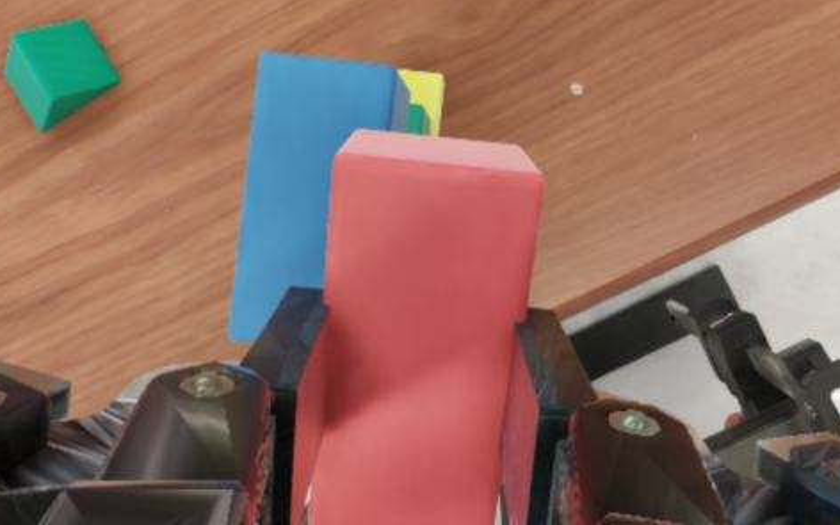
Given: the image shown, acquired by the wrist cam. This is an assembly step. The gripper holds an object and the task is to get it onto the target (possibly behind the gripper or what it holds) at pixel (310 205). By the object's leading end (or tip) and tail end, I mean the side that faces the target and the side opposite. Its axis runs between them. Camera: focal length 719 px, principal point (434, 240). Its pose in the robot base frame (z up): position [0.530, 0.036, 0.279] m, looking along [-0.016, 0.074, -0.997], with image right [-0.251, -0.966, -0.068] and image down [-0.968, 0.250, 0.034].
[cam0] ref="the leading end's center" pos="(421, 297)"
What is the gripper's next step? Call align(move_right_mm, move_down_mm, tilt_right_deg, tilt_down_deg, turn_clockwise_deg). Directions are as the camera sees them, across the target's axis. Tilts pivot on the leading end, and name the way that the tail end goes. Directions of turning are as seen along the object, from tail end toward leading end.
align(-23.8, -17.3, -4, -14, 1)
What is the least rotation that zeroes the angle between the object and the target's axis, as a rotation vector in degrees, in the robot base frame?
[-1, 14, 0]
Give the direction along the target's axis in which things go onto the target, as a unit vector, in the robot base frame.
[0.00, 0.00, -1.00]
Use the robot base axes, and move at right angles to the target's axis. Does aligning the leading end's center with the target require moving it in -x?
No
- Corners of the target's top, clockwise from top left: (257, 48), (398, 64), (362, 361), (224, 341)
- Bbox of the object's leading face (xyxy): [331, 127, 522, 447]
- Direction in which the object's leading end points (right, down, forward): [-0.01, -0.27, 0.96]
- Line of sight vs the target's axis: 14 deg
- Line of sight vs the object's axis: 20 deg
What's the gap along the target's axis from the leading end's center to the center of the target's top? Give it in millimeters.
Unclear from nearly end-on: roughly 6 to 22 mm. A side view would help.
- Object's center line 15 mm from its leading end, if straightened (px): (413, 307)
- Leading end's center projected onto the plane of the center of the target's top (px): (426, 290)
